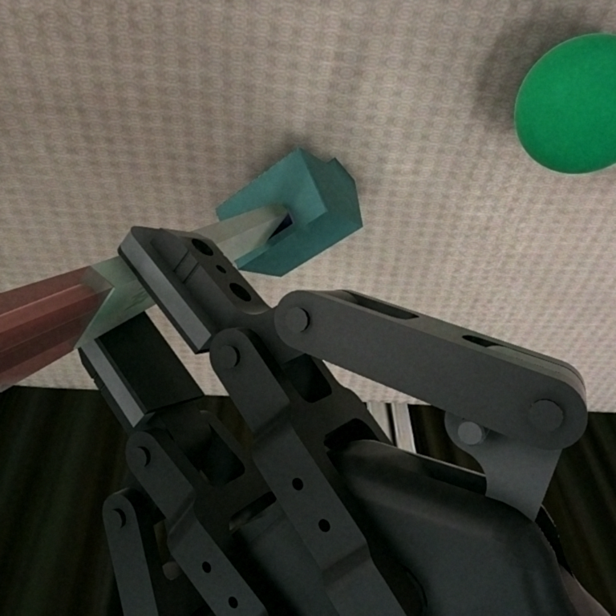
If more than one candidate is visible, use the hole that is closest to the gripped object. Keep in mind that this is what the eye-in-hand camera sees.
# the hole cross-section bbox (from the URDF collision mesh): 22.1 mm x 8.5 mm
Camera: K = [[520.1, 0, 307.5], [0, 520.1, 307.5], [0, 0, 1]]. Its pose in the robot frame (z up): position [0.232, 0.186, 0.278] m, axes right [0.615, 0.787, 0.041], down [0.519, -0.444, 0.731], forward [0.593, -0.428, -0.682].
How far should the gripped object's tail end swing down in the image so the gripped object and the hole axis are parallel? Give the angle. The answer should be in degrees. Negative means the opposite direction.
-12
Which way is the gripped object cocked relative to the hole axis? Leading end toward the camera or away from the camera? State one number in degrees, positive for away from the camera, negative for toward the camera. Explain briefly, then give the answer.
Leading end at [271, 223]
50 mm back along its center line: [237, 238]
If it were straight, that would be at [206, 201]
The difference has a component of 33.1 px toward the camera
At about 1.81 px/mm, that's 33.1 / 1.81 = 18.3 mm
Its tail end leans asin(18.3 / 50) = 21° that way, so its leading end points away from the camera
So: 21
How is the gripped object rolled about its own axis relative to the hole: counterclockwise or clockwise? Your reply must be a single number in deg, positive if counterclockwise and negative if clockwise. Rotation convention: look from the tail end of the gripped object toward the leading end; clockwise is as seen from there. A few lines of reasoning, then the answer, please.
Across its leading end, its midline runs from [265, 218] to [276, 227]
Matched to the hole, that would run from [267, 216] to [275, 229]
So it's rolled about 19° counterclockwise
So: 19
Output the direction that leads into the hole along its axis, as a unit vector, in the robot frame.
[0.84, 0.00, -0.54]
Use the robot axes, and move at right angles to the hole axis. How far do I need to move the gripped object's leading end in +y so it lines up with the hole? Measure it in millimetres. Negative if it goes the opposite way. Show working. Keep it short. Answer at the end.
Move down in the image ≈ 1.8 mm, along [0.38, -0.71, 0.59]
Move away from the camera ≈ -0.4 mm, along [-0.39, -0.70, -0.60]
y: 1.8 × -0.71 + -0.4 × -0.7 = -1.0 mm
So: -1.0
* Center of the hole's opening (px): [273, 227]
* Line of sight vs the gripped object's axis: 18 degrees
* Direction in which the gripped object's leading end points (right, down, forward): [0.22, -0.28, 0.93]
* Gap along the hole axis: 2.7 mm
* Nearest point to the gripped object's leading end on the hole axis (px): [270, 226]
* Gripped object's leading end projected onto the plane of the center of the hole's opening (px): [274, 223]
